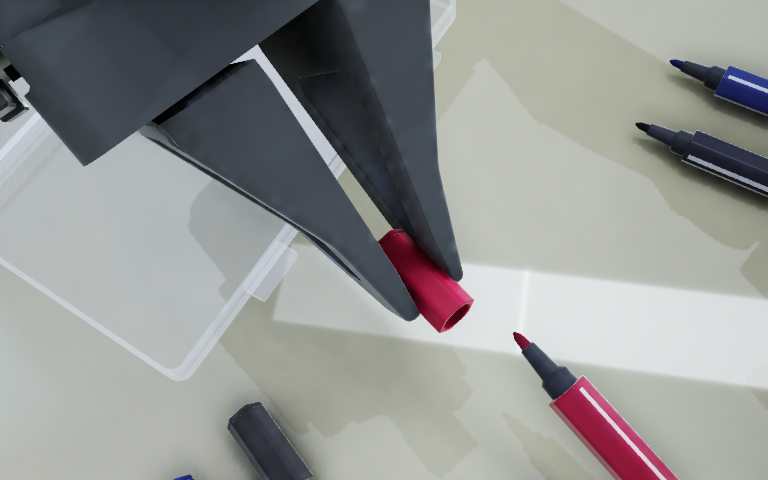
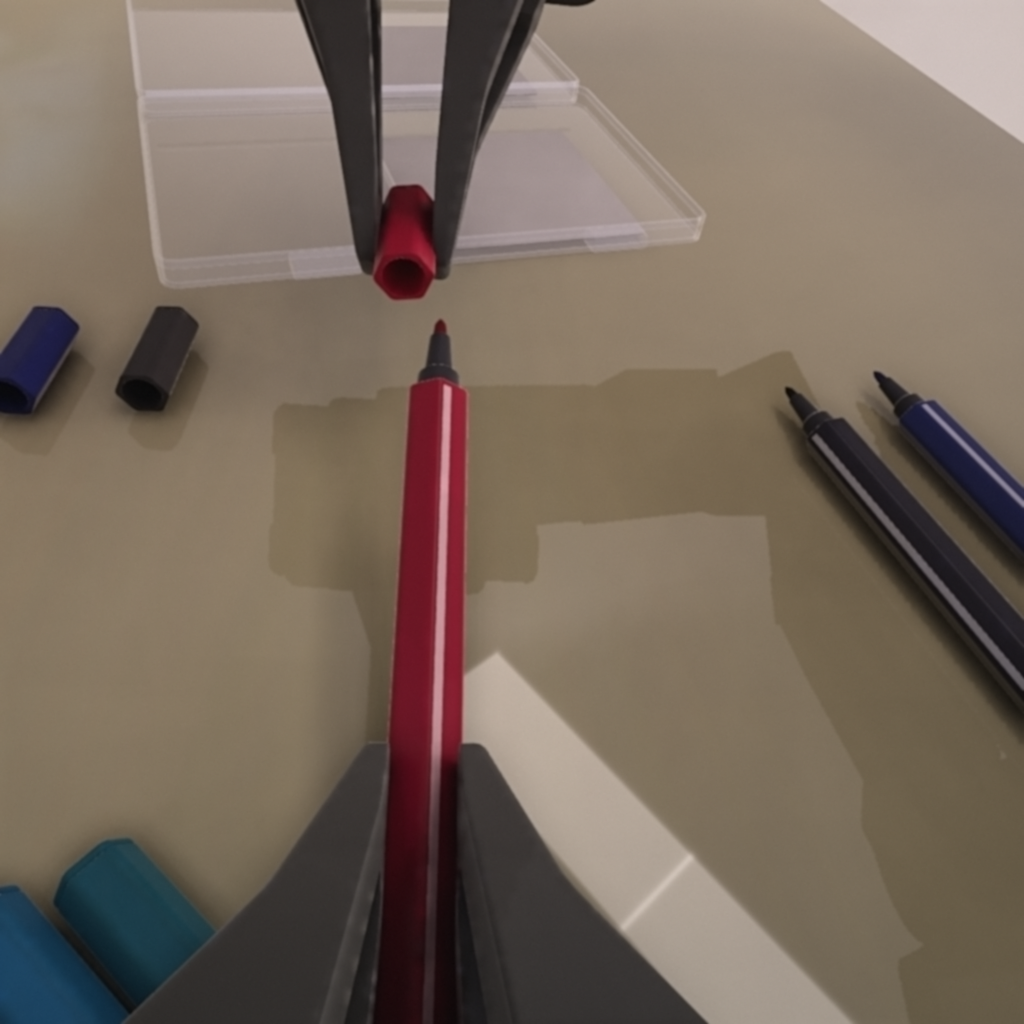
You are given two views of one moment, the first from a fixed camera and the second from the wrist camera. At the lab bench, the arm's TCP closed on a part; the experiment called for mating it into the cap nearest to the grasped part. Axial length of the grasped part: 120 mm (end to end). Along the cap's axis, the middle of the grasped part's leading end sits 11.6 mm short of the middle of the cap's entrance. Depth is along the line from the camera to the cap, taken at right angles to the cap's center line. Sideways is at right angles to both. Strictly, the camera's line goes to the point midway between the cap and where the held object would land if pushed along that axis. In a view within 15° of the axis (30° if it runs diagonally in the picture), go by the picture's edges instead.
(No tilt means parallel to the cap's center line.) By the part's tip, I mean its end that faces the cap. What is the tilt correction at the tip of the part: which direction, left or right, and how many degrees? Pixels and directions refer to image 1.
Left, 3°
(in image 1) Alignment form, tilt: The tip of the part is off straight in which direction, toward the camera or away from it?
The tip is off straight by 11° toward the camera.
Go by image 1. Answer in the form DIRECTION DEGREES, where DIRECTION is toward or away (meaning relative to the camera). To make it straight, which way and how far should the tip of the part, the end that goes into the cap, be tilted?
away 11
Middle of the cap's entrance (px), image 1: (456, 316)
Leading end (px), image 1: (513, 332)
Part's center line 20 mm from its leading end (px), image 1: (573, 398)
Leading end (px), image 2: (440, 319)
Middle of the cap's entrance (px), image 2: (403, 277)
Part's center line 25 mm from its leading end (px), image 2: (436, 433)
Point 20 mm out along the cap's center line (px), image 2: (398, 344)
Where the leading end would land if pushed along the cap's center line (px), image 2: (441, 281)
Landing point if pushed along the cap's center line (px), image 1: (478, 297)
